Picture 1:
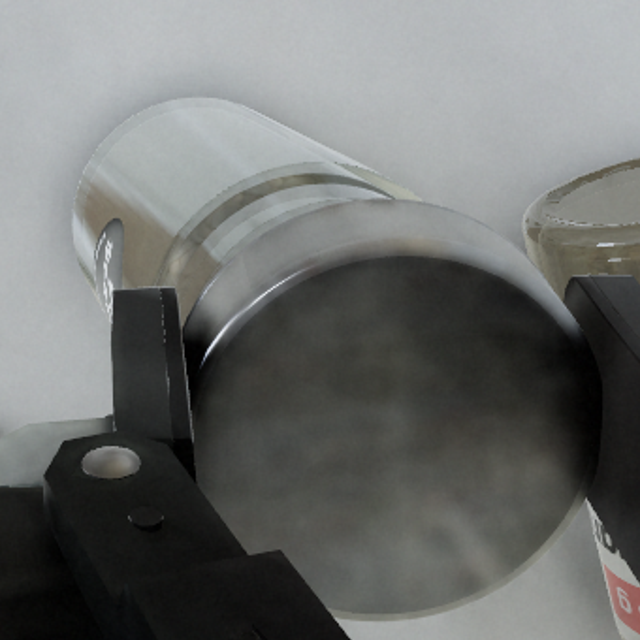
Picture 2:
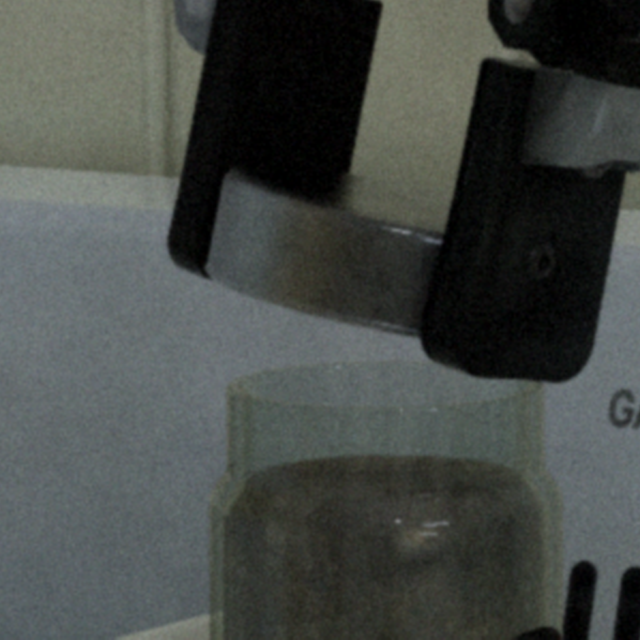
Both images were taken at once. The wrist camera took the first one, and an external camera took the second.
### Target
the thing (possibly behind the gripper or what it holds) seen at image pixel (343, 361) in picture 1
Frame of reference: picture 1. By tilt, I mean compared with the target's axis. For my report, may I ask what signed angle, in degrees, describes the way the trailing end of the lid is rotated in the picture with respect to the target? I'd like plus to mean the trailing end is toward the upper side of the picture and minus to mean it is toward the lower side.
-9°
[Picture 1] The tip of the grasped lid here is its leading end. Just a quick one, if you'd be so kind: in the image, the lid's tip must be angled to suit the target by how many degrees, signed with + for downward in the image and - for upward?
+9°
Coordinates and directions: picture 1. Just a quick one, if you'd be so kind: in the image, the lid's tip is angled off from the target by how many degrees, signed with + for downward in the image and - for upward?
-9°
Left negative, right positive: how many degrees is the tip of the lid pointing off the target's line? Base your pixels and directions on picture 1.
7°
